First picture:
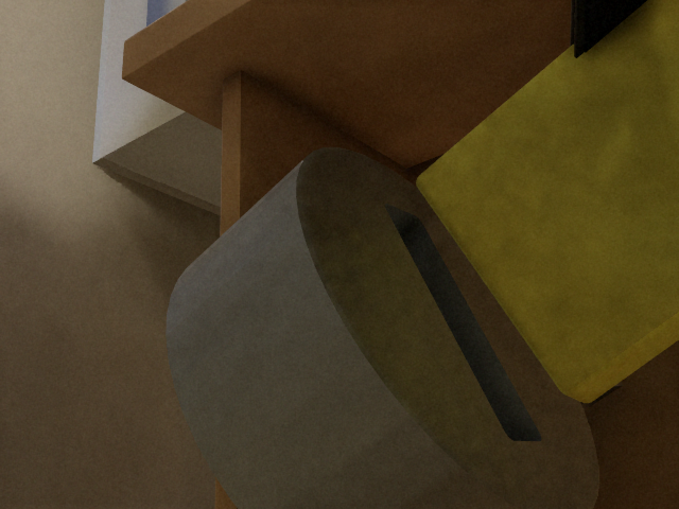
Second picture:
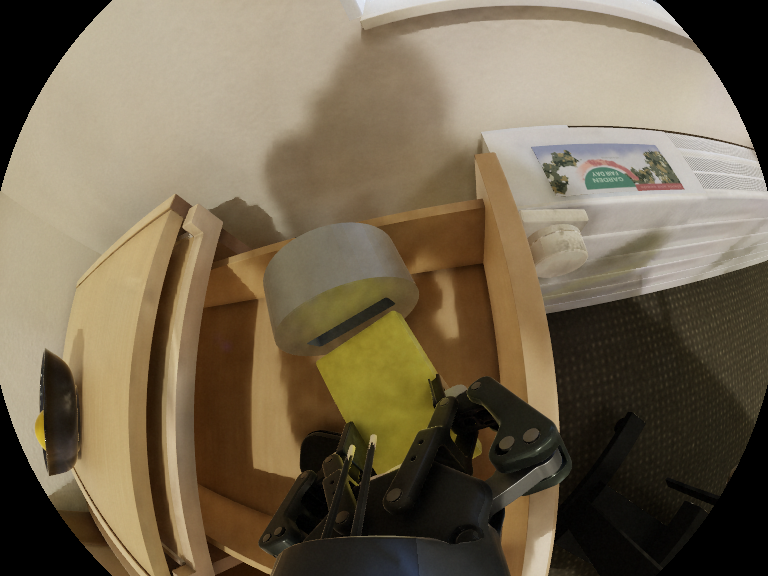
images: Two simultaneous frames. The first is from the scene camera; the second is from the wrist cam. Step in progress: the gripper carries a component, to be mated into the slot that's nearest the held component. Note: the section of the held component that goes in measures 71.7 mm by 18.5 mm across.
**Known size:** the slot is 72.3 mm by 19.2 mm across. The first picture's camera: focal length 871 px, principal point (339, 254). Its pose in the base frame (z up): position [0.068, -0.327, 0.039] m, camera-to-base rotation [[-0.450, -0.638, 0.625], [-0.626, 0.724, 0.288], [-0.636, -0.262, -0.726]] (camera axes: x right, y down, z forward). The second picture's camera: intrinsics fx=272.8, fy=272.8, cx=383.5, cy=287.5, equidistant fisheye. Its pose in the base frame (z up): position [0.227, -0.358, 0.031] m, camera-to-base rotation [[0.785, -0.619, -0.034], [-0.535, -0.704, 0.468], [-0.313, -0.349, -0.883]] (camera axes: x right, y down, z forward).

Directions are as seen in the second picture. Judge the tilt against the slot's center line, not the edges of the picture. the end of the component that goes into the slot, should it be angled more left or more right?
right
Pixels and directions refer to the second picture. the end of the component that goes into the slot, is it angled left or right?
left
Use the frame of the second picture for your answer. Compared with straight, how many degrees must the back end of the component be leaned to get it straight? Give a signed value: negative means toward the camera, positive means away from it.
-4.9°
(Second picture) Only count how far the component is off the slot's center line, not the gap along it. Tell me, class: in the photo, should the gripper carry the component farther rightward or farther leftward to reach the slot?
It should carry it farther leftward.
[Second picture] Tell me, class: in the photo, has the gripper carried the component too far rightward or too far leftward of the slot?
It has carried it too far rightward.
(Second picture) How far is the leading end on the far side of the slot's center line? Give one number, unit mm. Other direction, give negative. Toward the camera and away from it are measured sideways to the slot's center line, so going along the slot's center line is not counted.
+0.1
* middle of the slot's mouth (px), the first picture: (459, 316)
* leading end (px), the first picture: (493, 288)
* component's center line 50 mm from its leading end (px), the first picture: (658, 157)
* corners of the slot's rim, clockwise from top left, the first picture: (381, 201), (419, 217), (544, 442), (509, 440)
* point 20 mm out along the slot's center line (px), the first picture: (520, 270)
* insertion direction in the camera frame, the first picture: [-0.70, 0.59, 0.40]
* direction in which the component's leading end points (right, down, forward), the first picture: [-0.74, 0.63, 0.25]
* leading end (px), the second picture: (356, 337)
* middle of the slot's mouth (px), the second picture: (349, 324)
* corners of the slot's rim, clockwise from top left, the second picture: (305, 343), (386, 296), (396, 303), (320, 347)
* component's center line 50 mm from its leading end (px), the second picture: (391, 398)
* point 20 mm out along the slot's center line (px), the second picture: (359, 348)
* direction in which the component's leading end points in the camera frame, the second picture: [-0.50, -0.79, 0.35]
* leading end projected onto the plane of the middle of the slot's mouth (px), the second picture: (351, 324)
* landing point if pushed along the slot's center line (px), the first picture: (458, 313)
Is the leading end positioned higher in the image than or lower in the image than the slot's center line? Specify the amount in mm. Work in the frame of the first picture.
higher, 0.6 mm
